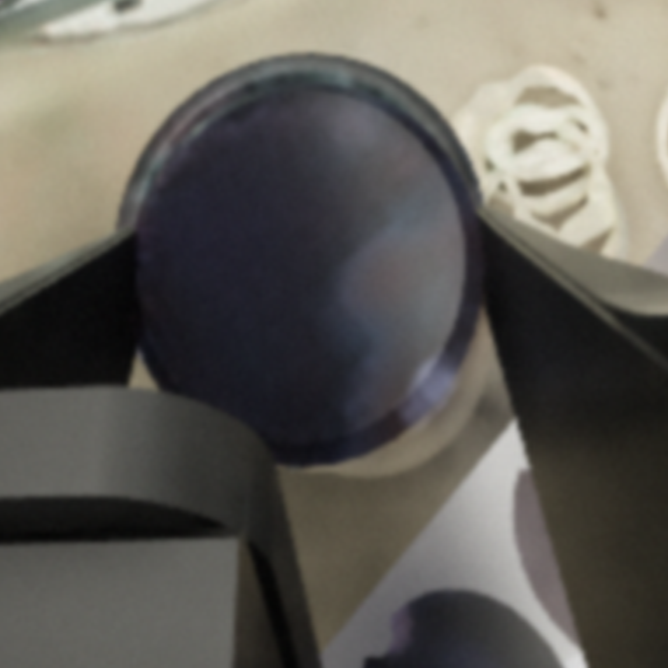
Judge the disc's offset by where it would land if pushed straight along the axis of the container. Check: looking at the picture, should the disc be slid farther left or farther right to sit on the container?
Farther left

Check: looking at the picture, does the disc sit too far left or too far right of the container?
Too far right

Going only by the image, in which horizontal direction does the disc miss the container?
Rightward

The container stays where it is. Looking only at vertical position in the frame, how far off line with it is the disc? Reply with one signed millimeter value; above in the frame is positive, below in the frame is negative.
-10 mm

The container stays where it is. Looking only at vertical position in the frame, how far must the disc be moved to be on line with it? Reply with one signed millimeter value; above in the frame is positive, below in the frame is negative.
+10 mm
